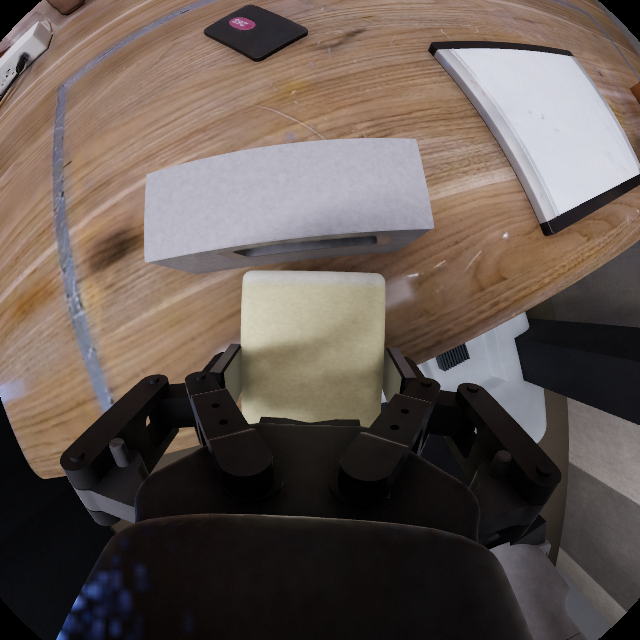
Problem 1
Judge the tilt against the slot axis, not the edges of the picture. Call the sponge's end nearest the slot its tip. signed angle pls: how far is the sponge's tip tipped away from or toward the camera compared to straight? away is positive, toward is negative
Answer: +4°
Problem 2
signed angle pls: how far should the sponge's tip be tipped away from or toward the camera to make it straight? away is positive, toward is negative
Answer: -4°
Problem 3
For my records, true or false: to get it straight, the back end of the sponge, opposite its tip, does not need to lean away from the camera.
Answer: False
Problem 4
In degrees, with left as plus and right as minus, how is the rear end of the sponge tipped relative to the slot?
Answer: +7°
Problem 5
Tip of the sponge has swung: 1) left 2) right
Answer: 2
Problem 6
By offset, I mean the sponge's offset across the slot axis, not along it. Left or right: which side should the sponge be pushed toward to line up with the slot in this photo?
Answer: left
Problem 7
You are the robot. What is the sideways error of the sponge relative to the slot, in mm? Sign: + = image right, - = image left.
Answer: +3.1 mm
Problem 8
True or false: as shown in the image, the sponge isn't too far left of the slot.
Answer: True
